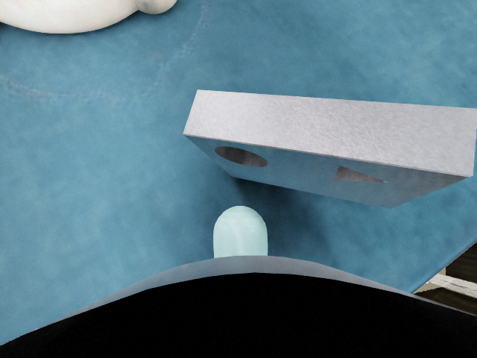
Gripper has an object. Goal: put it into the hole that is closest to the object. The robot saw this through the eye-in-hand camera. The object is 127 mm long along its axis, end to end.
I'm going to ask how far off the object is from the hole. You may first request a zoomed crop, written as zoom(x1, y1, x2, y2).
zoom(160, 110, 310, 260)
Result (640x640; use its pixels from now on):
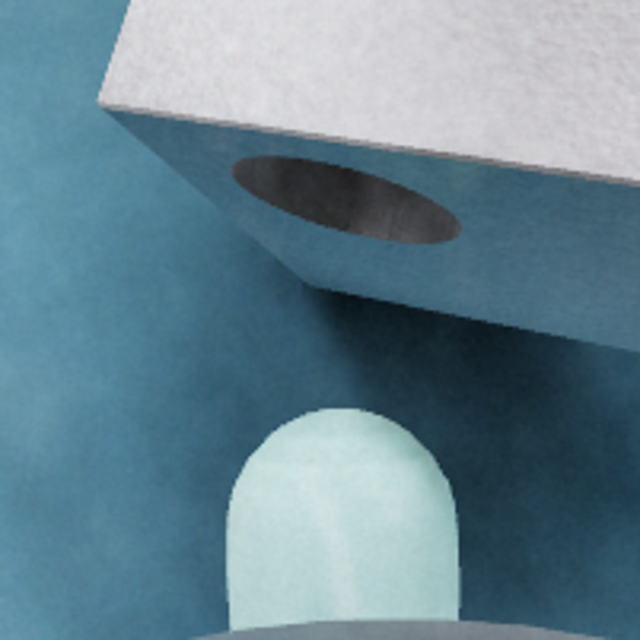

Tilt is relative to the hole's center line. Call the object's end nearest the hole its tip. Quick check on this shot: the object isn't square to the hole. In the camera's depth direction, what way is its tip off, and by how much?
Toward the camera, 6°

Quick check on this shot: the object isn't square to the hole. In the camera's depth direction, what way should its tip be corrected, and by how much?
Away from the camera, 6°

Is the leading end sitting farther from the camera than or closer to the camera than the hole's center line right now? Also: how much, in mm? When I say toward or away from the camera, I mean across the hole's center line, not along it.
farther, 2.2 mm
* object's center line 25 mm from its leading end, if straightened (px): x=291, y=584
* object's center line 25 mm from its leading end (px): x=342, y=588
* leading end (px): x=339, y=408

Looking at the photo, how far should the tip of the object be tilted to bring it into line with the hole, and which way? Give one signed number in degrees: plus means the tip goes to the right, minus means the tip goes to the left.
16°

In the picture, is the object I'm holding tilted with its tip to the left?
Yes
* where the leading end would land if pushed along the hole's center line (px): x=389, y=219

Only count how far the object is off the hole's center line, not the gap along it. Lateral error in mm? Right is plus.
6.8 mm

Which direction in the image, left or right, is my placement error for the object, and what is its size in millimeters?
Right, 6.8 mm
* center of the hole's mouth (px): x=345, y=203
